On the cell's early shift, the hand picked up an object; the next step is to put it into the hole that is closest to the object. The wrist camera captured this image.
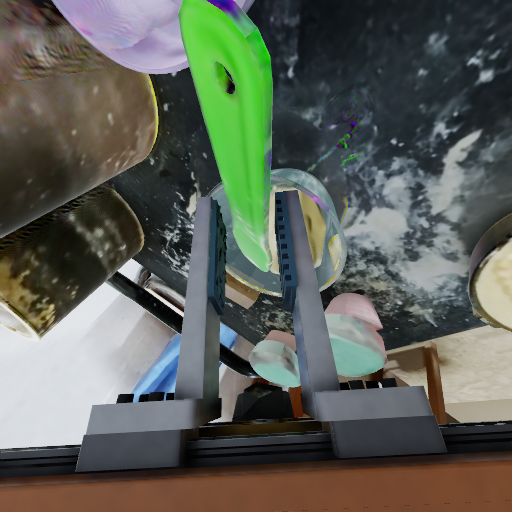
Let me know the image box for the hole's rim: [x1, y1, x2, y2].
[216, 265, 253, 292]

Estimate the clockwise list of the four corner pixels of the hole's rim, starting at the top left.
(221, 265), (253, 284), (249, 292), (216, 273)

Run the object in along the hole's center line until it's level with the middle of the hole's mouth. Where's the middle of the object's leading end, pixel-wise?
(247, 277)

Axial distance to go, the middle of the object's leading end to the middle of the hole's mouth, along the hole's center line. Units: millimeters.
Can't tell exactly from nearly end-on: roughly 32 to 56 mm. A side view would settle it.

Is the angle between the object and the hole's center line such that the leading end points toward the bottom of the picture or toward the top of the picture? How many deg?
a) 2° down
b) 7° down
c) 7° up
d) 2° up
d

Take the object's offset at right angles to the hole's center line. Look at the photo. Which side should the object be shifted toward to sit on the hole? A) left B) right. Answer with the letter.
A

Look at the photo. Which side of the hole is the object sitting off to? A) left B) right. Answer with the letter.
B

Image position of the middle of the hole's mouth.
(235, 278)

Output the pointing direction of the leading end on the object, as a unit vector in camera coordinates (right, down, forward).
[0.03, 0.27, 0.96]

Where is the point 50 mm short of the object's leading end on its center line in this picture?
(251, 238)

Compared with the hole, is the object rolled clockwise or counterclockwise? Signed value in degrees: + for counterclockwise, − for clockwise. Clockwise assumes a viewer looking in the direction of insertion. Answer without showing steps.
-12

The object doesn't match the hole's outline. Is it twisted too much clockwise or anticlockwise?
clockwise

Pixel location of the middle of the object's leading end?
(254, 262)

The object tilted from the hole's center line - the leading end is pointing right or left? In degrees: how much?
right, 10°
